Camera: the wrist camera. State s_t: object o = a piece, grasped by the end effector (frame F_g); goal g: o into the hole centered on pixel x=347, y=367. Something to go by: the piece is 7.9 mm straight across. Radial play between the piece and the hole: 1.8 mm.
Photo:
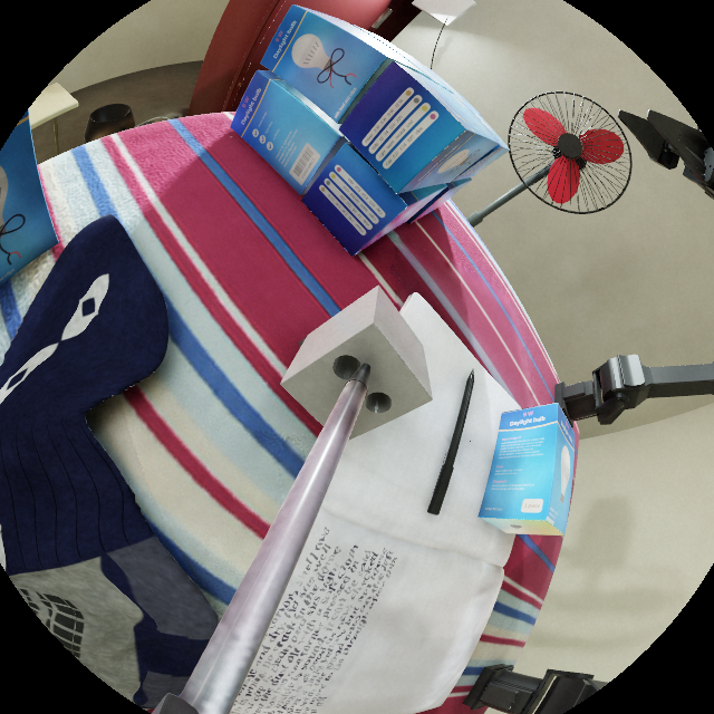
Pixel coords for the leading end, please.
(366, 366)
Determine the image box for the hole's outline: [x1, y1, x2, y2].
[332, 354, 362, 380]
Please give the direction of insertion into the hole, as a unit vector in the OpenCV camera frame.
[0.11, -0.51, 0.86]
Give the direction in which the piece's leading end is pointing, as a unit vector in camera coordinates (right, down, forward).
[0.23, -0.42, 0.88]
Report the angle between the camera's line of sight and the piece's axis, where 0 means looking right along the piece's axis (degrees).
30 degrees
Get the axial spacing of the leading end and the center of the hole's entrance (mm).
1 mm
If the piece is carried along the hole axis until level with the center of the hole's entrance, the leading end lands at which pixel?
(366, 365)
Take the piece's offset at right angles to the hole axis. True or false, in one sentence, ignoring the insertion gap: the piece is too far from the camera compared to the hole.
False, it is not too far from the camera.
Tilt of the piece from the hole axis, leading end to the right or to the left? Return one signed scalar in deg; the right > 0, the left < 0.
8
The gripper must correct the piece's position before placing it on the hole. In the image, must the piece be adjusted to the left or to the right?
To the left
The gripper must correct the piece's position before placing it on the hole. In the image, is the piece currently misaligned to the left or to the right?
To the right
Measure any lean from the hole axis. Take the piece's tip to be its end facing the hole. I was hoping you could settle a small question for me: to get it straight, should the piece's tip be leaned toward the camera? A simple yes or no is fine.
Yes
